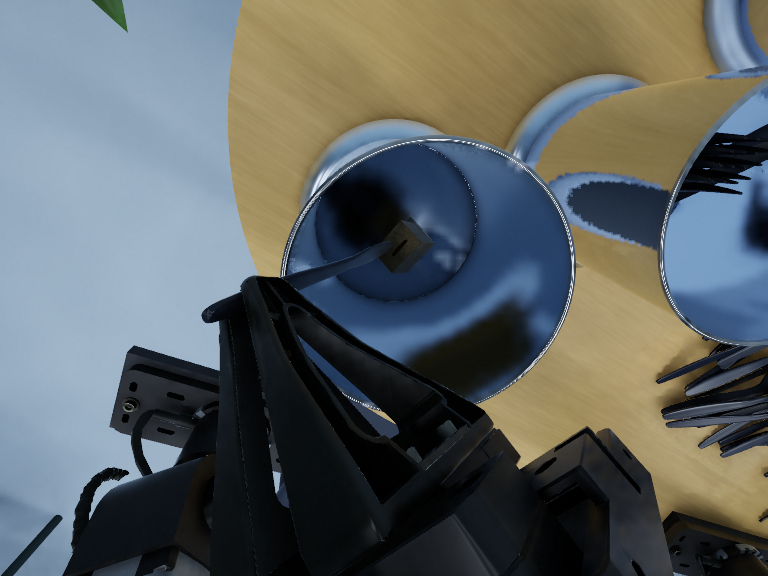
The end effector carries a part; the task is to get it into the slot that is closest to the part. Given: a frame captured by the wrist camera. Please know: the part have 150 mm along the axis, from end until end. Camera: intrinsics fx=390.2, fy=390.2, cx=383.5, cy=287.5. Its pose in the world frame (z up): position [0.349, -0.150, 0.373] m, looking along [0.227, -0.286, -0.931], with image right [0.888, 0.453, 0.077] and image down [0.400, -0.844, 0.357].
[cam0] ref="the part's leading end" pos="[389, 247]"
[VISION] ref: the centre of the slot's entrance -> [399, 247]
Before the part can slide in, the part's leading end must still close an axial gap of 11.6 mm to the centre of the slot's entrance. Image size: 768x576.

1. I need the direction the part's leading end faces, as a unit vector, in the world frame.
[0.42, 0.06, -0.91]
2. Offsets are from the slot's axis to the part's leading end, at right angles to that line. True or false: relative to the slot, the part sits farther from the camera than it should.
True
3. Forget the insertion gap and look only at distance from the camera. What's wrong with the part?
Too far from the camera.
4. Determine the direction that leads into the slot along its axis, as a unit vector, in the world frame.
[0.58, 0.00, -0.82]
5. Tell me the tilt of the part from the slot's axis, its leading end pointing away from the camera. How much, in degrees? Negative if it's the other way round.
8.1
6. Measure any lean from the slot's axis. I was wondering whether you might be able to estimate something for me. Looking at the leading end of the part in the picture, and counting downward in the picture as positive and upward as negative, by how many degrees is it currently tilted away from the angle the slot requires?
-7.7°
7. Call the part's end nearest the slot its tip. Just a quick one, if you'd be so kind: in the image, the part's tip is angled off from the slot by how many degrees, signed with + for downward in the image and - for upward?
-7.7°
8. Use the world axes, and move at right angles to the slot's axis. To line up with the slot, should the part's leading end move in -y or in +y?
+y
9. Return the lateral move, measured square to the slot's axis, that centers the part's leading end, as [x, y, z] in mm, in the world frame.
[1.0, 1.1, 0.7]
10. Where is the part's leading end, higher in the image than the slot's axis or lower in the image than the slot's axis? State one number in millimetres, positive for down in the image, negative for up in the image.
0.4
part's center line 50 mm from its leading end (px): [357, 258]
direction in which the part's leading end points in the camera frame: [0.33, -0.21, 0.92]
